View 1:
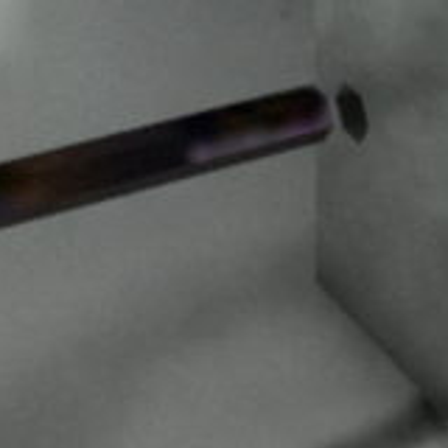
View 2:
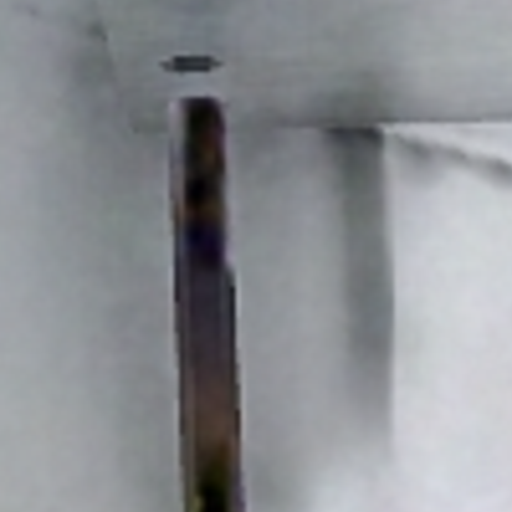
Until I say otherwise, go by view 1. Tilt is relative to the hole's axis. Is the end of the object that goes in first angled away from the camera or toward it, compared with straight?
away
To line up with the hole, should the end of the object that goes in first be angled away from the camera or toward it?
toward
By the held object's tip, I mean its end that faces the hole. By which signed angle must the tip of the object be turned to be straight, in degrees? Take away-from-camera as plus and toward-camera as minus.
-3°
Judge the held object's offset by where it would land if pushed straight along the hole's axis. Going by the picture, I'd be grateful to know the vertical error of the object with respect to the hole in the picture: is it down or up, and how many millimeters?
Up, 1 mm
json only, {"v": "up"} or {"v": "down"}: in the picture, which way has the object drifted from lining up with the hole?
{"v": "up"}
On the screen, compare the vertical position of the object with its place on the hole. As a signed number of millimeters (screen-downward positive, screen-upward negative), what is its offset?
-1 mm
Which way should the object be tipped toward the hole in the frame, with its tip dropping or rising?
rising
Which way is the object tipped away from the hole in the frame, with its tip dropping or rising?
dropping
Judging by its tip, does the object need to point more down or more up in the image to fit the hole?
up
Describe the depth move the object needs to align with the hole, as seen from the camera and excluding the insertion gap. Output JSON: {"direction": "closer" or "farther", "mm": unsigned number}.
{"direction": "farther", "mm": 1}
